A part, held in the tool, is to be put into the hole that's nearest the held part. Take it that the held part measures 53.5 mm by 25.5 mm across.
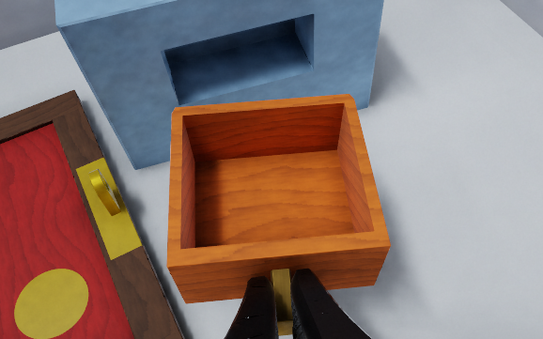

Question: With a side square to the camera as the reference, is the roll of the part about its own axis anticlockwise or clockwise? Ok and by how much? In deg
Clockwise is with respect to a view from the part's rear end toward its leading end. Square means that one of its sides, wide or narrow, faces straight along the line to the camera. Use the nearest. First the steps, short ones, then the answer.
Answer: Across its leading end, its midline runs from (180, 133) to (346, 119)
Square to the camera, that would run from (181, 135) to (346, 117)
So it's rolled about 2° clockwise
Answer: Clockwise, 2 deg
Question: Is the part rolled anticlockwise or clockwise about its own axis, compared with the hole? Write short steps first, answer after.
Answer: Across its leading end, its midline runs from (180, 133) to (346, 119)
Matched to the hole, that would run from (181, 135) to (346, 116)
So it's rolled about 3° clockwise
Answer: Clockwise
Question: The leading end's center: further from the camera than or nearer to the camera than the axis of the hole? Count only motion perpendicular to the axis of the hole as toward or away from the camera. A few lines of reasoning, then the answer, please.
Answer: Leading end at (264, 126), hole at (243, 61)
Gap along the axis ≈ 37.3 mm
Pushed straight in, it lands at (236, 50)
Its miss has a component of 12.8 px nearer to the camera
Scale that way ≈ 2.13 px/mm
Offset = 12.8 / 2.13 = 6.0 mm
Answer: Nearer
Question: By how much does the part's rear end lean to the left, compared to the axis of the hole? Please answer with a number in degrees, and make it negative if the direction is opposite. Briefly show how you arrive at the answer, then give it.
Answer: Leading end at (264, 126)
50 mm back along its center line: (280, 273)
If it were straight, that would be at (316, 265)
The difference has a component of 36.3 px to the left
At about 3.84 px/mm, that's 36.3 / 3.84 = 9.5 mm
Its rear end leans asin(9.5 / 50) = 11° that way, so its leading end points to the right
Answer: 11
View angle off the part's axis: 50 deg
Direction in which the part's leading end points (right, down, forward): [-0.10, -0.83, 0.54]
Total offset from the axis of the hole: 6.1 mm
